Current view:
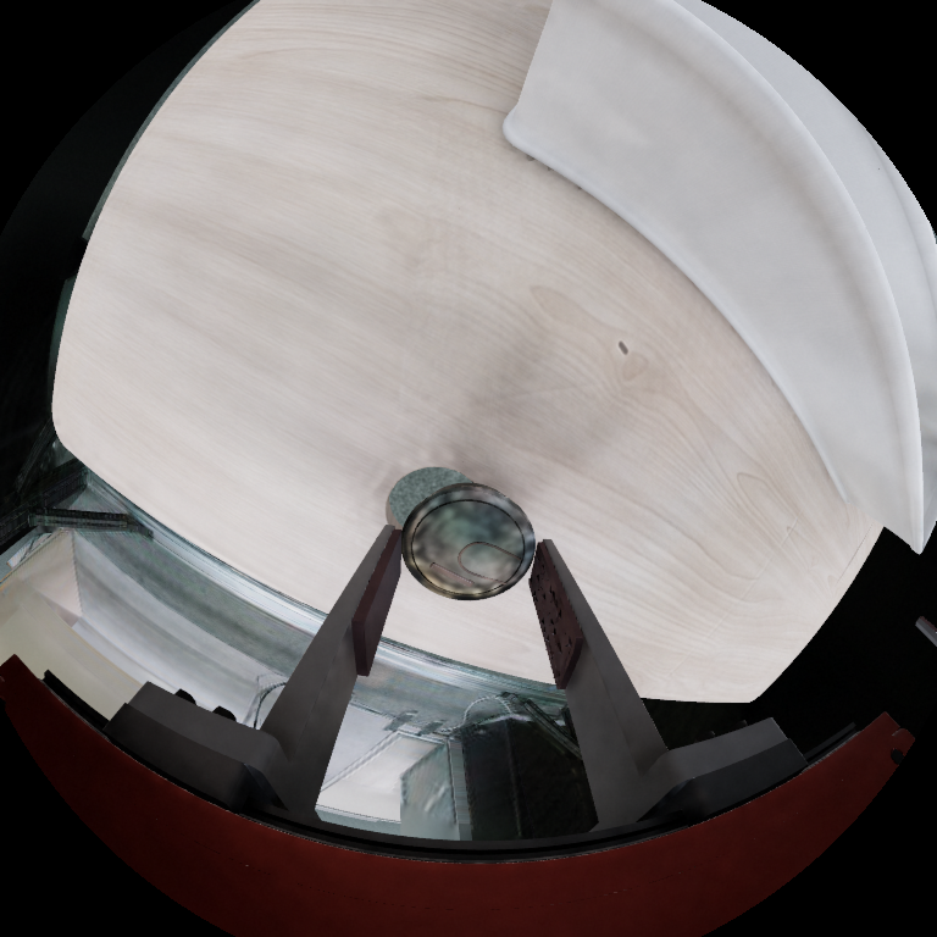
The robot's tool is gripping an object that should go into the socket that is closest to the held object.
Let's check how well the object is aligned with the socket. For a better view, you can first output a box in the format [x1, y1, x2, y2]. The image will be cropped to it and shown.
[340, 380, 600, 640]
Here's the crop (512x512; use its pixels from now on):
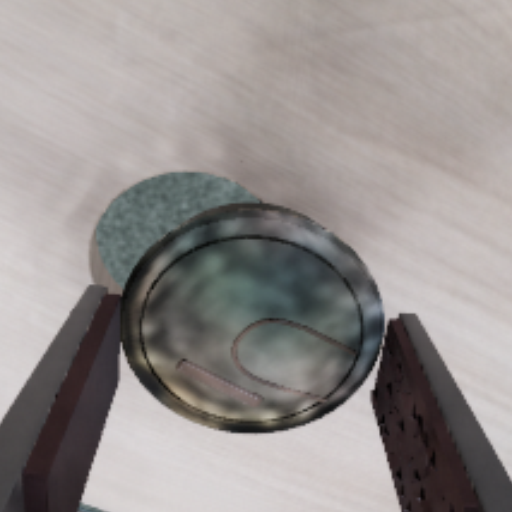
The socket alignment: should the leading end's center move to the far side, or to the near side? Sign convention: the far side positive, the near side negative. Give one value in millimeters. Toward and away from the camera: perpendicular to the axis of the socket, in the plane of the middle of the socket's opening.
2
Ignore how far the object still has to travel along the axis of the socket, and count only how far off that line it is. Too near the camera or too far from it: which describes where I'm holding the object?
Too near the camera.
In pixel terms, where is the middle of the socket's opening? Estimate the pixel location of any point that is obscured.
(186, 263)
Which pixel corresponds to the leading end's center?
(250, 298)
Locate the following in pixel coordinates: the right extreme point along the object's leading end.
(356, 290)
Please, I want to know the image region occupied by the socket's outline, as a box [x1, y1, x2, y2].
[89, 171, 283, 344]
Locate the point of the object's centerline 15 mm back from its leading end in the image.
(249, 339)
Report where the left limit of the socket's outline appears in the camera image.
(90, 273)
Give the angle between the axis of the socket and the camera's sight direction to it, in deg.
27°
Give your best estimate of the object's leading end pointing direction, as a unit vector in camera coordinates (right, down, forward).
[0.01, -0.34, 0.94]
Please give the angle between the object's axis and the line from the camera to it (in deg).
30°
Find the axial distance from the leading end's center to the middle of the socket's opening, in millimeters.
23 mm
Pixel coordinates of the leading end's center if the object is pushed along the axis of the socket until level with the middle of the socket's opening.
(240, 249)
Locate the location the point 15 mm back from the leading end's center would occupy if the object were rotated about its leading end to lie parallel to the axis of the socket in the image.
(259, 339)
